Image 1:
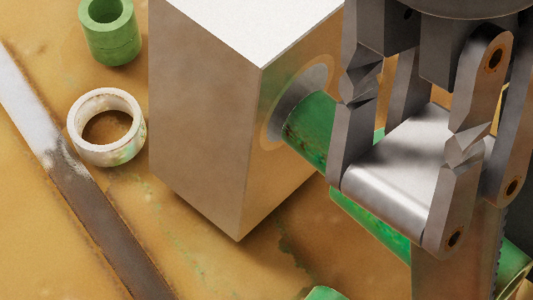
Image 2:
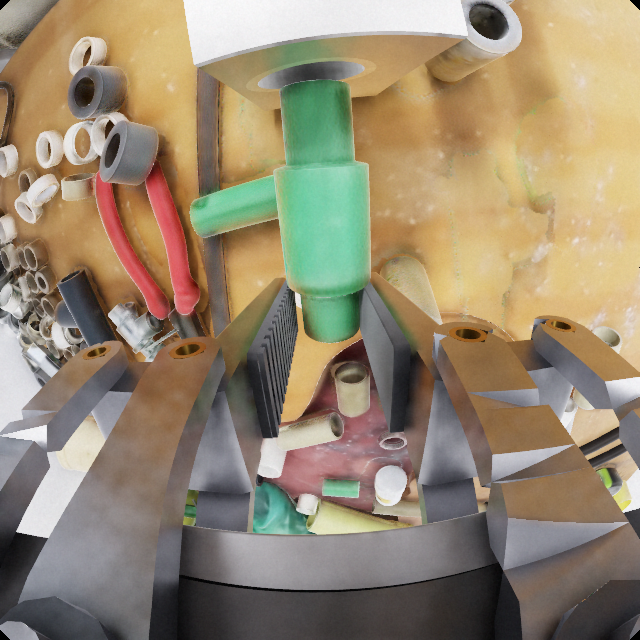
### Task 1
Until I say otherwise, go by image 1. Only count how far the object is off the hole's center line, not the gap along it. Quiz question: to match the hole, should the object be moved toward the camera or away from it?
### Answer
Toward it

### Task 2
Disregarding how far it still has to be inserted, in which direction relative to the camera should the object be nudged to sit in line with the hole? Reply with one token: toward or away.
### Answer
toward

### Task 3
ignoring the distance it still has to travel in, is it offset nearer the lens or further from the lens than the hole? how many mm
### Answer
further from the lens, 3.8 mm

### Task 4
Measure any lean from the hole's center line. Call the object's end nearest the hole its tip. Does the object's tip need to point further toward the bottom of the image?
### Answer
Yes

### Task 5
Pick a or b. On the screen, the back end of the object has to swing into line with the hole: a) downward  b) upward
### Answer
b

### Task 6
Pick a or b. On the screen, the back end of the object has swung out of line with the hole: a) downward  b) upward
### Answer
a

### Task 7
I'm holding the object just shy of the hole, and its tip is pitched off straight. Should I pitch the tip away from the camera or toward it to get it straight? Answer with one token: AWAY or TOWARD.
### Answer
TOWARD

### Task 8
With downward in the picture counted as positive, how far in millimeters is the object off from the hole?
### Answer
+2.1 mm

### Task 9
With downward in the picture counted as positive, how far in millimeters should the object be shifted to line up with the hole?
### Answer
-2.1 mm

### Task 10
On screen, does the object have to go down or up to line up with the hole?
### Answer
Up
